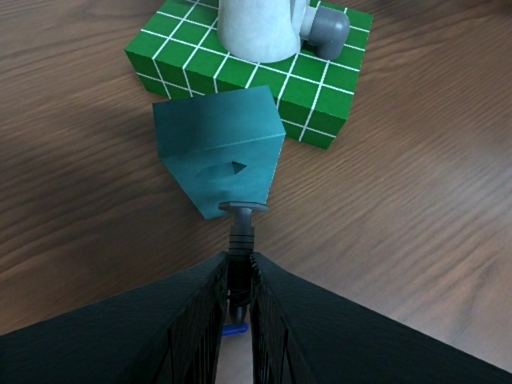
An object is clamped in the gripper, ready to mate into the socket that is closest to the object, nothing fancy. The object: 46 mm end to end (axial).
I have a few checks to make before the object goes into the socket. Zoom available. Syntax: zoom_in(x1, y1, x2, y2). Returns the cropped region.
zoom_in(140, 130, 370, 360)
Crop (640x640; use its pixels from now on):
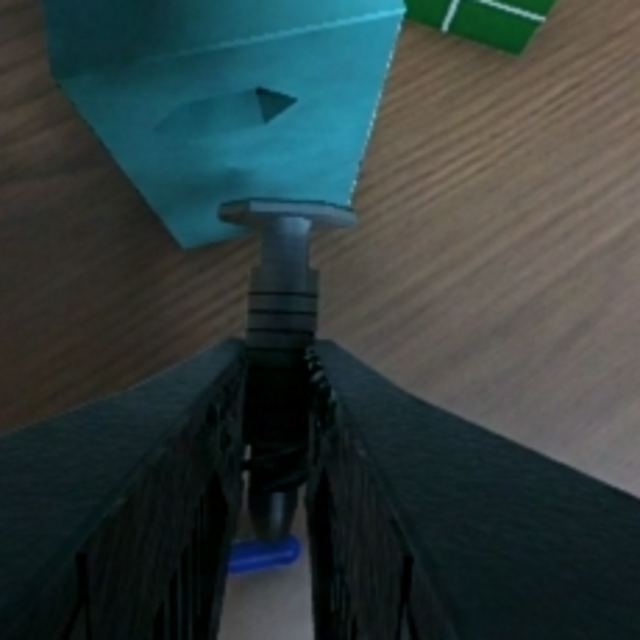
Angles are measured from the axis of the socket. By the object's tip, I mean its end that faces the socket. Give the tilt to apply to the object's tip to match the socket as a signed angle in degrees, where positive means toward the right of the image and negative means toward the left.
-16°
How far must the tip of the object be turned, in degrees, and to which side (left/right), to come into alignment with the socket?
16 degrees, left
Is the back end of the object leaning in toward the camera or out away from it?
away
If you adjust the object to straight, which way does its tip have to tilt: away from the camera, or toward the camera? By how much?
Away from the camera, 5 degrees
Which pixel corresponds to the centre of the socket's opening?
[226, 114]
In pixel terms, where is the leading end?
[288, 205]
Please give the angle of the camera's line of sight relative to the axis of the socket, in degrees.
63 degrees
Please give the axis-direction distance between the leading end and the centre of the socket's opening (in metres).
0.0176 m
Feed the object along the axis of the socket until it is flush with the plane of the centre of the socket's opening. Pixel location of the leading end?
[263, 107]
